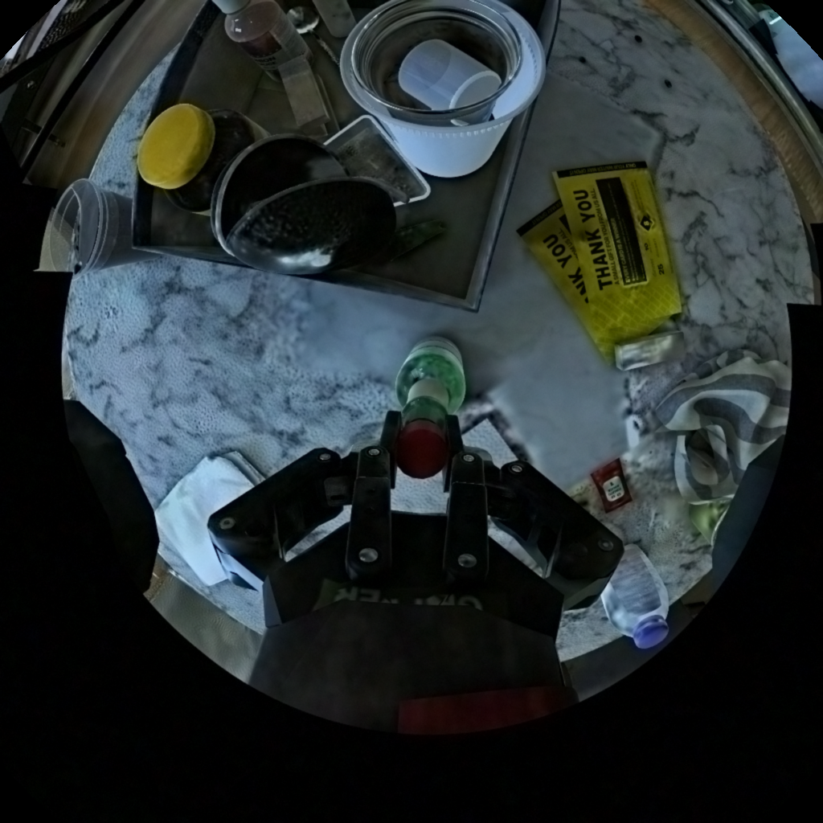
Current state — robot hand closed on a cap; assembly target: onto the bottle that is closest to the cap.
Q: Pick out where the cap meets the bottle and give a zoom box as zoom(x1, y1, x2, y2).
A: zoom(370, 380, 470, 480)
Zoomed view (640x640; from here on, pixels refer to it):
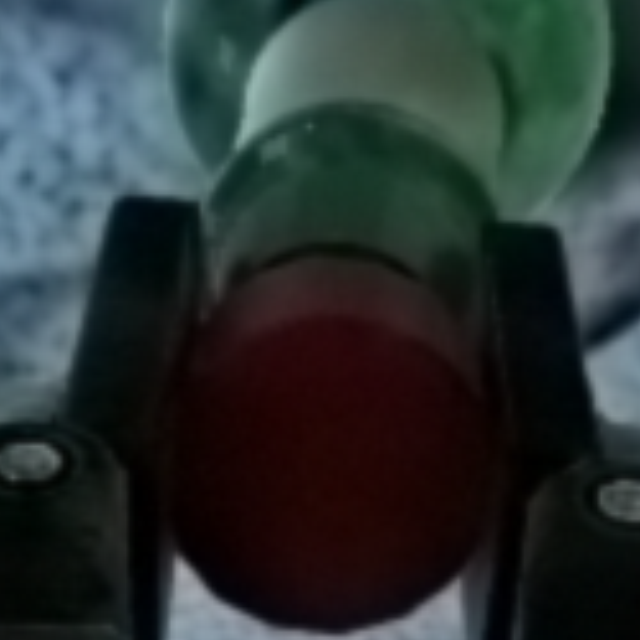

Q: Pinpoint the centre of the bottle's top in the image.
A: [334, 353]

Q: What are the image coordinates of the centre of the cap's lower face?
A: [329, 405]

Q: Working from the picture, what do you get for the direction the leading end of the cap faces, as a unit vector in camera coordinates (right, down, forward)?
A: [0.04, -0.26, 0.96]

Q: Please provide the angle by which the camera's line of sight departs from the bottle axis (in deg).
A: 23°

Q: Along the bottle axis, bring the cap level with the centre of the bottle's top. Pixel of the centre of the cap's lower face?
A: [330, 397]

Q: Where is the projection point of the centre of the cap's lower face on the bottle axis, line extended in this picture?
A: [332, 362]

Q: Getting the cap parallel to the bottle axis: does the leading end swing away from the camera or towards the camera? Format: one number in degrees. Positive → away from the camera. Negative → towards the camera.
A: -4

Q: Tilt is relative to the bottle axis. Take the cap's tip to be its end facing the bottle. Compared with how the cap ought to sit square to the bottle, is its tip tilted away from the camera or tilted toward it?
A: Away from the camera

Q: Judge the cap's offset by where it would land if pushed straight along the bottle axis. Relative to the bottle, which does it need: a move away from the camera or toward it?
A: toward

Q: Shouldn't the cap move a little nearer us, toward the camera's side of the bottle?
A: Yes

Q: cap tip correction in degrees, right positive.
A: 3

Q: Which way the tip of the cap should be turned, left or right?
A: It should be turned to the right.
